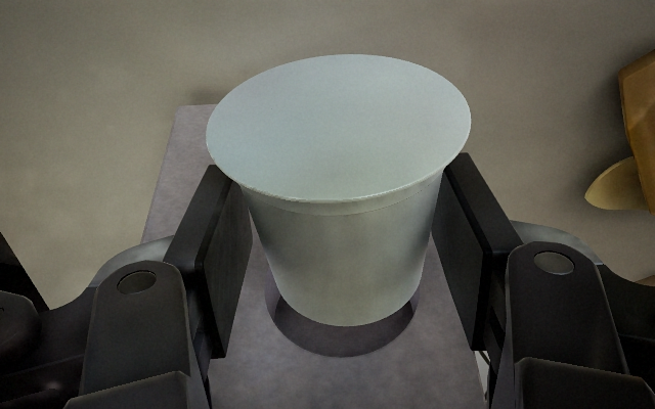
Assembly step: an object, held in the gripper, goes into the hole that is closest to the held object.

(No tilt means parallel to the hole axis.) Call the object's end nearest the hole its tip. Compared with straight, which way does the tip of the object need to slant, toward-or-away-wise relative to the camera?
Away from the camera
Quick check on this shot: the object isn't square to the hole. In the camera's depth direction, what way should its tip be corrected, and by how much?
Away from the camera, 8.0°
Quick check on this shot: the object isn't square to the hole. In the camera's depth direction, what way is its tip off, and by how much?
Toward the camera, 8.0°
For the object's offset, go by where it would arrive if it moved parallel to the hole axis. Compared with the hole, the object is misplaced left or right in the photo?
Right
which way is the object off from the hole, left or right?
right
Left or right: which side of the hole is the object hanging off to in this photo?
right
